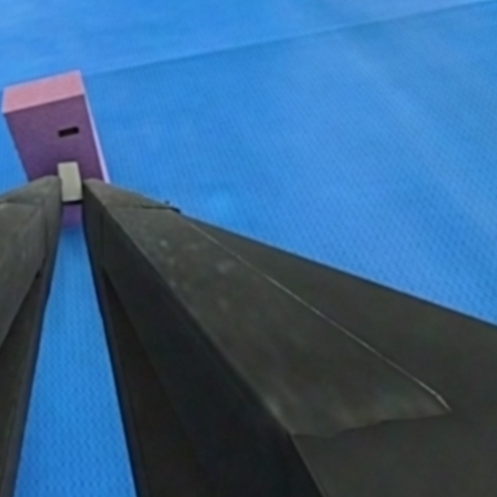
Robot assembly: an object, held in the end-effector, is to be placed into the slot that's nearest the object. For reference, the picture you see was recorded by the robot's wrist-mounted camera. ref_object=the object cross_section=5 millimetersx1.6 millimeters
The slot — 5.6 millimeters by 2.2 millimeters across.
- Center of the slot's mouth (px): x=68, y=132
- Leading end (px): x=67, y=165
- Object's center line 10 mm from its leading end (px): x=71, y=193
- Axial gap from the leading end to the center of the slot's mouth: 8.2 mm
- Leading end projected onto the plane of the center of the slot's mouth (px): x=64, y=146
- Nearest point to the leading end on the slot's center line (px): x=71, y=150

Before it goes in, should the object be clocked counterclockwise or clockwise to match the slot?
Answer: counterclockwise

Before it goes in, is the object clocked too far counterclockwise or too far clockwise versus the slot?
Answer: clockwise

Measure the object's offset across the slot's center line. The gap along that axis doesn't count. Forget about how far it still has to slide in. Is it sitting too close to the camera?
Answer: No

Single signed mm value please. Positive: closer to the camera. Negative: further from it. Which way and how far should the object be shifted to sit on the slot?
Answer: 4.5
